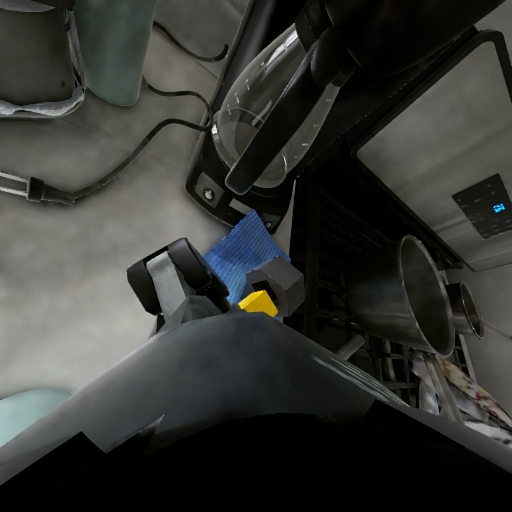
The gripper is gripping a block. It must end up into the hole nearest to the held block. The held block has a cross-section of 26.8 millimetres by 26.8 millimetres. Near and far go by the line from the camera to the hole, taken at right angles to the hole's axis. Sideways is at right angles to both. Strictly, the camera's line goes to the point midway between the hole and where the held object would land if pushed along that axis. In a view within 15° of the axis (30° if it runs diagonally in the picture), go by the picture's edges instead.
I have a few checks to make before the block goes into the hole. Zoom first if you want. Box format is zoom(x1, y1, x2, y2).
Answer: zoom(220, 250, 320, 350)
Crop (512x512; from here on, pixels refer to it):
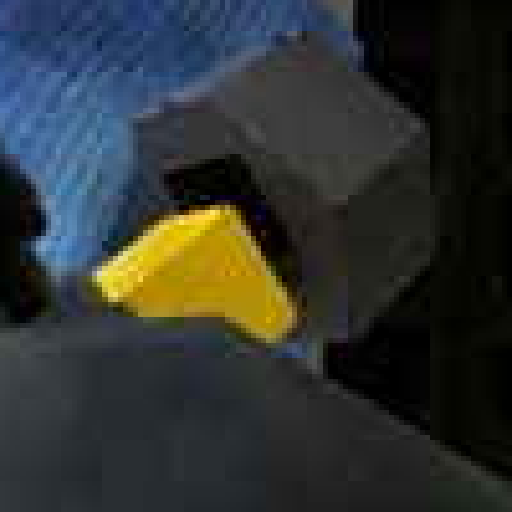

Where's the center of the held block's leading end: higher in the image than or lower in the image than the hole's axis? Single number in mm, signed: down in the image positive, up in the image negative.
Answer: 5.6

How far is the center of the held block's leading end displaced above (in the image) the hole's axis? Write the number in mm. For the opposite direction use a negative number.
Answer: -5.6

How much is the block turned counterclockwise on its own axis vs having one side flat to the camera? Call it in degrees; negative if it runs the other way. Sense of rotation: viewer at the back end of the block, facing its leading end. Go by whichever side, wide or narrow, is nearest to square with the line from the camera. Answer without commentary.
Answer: -17

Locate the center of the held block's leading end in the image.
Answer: (229, 265)

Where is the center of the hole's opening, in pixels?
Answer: (233, 227)

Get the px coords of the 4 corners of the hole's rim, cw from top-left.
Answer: (159, 174), (238, 151), (316, 286), (228, 293)

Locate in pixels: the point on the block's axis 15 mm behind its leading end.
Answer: (180, 308)

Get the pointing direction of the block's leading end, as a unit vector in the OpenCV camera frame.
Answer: [0.69, -0.43, 0.59]

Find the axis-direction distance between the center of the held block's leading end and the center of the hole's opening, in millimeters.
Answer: 9.6 mm

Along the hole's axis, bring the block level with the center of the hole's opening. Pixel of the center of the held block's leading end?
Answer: (259, 239)

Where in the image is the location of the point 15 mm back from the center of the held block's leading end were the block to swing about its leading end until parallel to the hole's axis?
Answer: (179, 308)

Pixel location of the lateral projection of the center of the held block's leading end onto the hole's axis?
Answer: (203, 251)
